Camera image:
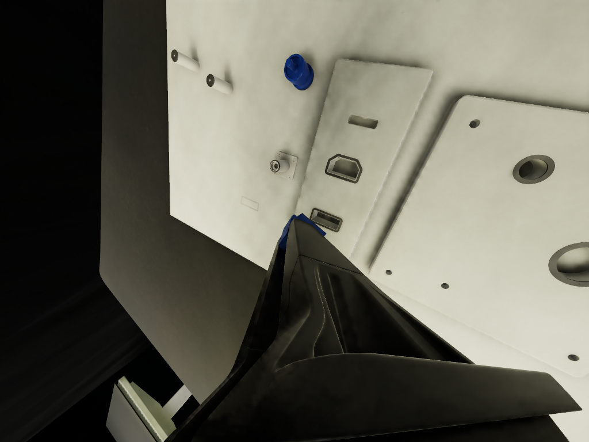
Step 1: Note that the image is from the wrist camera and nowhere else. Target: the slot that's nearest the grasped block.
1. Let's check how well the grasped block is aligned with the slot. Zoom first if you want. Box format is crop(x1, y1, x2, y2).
crop(270, 170, 370, 270)
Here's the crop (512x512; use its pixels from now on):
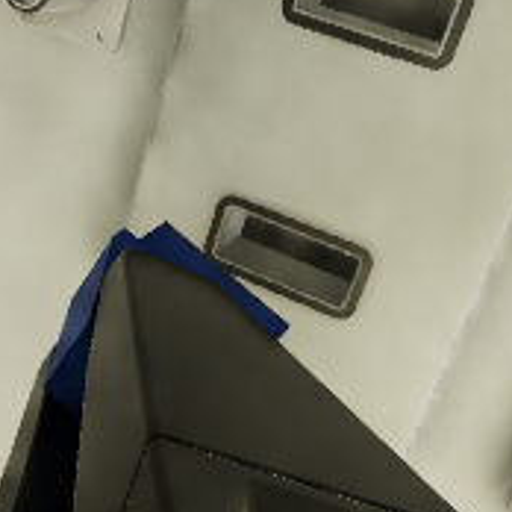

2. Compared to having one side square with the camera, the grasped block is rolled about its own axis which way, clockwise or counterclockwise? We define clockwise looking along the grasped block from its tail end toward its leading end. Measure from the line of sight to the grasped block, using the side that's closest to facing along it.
counterclockwise

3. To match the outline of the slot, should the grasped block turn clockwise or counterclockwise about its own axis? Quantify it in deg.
counterclockwise, 18 deg

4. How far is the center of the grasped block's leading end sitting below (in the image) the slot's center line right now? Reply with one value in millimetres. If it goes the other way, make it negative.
-3.5
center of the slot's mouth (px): [284, 256]
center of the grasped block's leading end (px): [211, 292]
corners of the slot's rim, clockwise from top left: [229, 206], [360, 259], [341, 308], [214, 254]
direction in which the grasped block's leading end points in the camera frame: [0.46, -0.32, 0.83]
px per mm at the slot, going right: 7.0
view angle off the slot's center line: 23 deg
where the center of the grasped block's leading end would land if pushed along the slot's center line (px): [285, 232]
